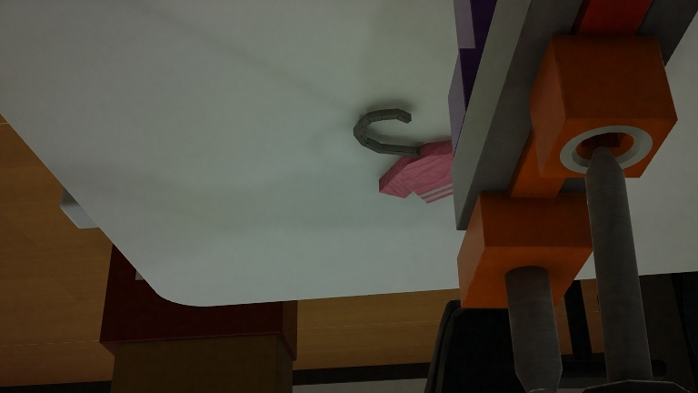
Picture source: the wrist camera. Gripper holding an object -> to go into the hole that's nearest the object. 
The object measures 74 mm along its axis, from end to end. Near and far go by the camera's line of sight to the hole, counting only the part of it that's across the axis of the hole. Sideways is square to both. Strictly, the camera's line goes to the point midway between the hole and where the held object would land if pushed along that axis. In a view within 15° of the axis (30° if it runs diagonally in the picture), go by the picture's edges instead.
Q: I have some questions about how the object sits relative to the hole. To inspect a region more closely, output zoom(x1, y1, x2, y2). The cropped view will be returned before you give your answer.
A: zoom(408, 40, 698, 330)
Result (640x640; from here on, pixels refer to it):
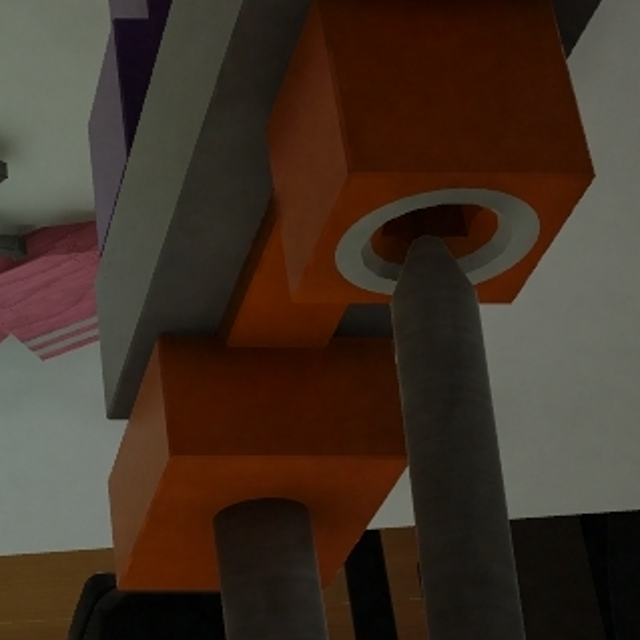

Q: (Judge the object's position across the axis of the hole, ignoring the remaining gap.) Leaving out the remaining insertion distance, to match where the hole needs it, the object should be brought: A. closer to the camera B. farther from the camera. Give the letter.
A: B

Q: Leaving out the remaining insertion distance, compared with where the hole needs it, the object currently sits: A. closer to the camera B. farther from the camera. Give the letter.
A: A

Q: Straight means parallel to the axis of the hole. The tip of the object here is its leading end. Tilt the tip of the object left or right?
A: Left

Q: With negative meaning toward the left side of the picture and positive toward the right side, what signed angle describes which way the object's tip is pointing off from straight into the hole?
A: +3°

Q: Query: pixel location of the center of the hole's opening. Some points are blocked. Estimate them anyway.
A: (436, 244)

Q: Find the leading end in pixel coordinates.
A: (426, 240)

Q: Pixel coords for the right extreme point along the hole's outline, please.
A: (506, 230)

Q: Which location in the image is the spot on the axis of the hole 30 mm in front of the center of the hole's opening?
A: (510, 618)

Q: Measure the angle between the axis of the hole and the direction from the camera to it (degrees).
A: 59°

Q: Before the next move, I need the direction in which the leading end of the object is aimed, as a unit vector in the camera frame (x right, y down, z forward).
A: [0.04, -0.87, 0.49]

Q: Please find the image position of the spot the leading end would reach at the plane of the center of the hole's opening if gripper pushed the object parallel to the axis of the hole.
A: (420, 209)

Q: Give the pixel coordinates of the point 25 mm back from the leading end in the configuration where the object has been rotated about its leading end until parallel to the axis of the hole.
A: (488, 559)

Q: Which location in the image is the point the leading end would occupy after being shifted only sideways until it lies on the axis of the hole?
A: (442, 275)
